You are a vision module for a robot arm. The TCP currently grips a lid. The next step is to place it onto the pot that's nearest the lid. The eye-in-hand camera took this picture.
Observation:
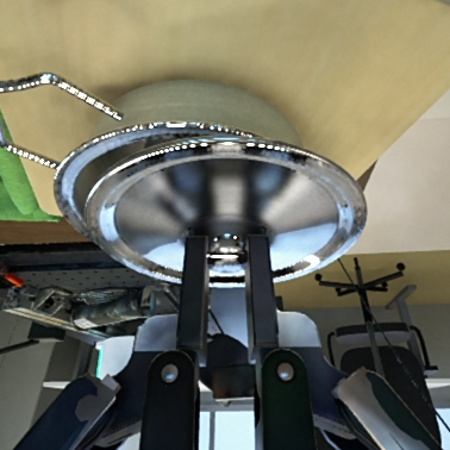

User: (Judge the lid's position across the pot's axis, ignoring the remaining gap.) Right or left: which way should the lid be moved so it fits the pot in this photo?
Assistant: left
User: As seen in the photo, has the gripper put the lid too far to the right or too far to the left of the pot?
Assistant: It has put it too far to the right.
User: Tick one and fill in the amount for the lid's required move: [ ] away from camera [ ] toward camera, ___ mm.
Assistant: Away from camera, 1.5 mm
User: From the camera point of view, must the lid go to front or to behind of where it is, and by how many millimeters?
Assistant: To behind, 1.5 mm
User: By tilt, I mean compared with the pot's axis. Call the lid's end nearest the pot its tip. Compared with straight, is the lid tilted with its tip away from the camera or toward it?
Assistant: It's tilted with its tip away from the camera.
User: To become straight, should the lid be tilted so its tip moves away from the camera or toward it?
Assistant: It should be tilted so its tip moves toward the camera.
